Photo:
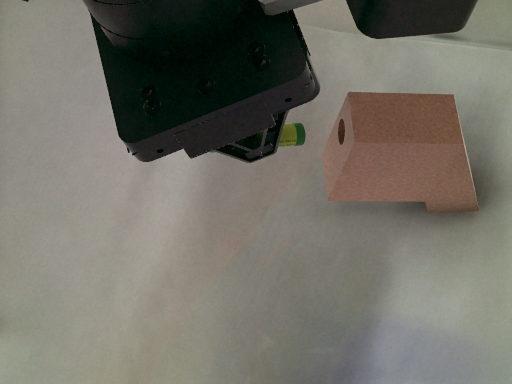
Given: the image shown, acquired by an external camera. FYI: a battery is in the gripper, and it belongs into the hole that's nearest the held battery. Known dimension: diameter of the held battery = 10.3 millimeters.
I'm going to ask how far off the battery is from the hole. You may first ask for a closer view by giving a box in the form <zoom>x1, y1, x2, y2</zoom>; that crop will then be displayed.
<zoom>260, 70, 360, 170</zoom>
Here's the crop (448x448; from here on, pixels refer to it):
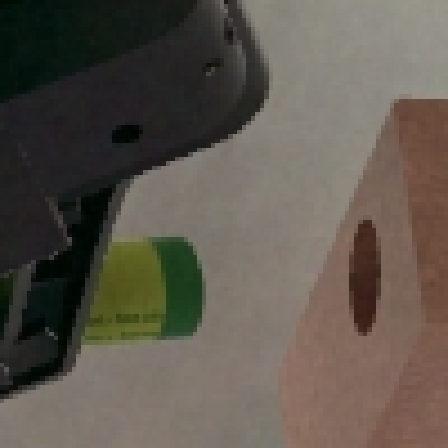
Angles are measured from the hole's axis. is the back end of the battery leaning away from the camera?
no
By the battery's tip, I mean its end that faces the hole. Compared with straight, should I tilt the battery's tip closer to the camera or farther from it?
Closer to the camera.
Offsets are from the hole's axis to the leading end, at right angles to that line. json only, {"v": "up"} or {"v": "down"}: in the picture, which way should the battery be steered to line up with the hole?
{"v": "up"}
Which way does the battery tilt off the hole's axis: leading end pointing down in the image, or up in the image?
Up
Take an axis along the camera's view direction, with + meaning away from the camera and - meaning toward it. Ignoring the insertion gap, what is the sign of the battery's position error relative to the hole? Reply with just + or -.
+
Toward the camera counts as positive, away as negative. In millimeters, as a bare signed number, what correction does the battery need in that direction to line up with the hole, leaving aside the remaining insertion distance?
7.7
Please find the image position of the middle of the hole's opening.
[364, 276]
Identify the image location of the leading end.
[196, 286]
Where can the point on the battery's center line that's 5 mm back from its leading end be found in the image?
[148, 290]
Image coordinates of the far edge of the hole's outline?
[349, 276]
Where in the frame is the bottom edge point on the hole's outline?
[363, 335]
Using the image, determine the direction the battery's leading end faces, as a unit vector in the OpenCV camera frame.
[0.94, -0.09, 0.33]
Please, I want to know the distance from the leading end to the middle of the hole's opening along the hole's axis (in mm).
15.0 mm
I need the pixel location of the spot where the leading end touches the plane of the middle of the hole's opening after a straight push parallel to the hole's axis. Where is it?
[344, 289]
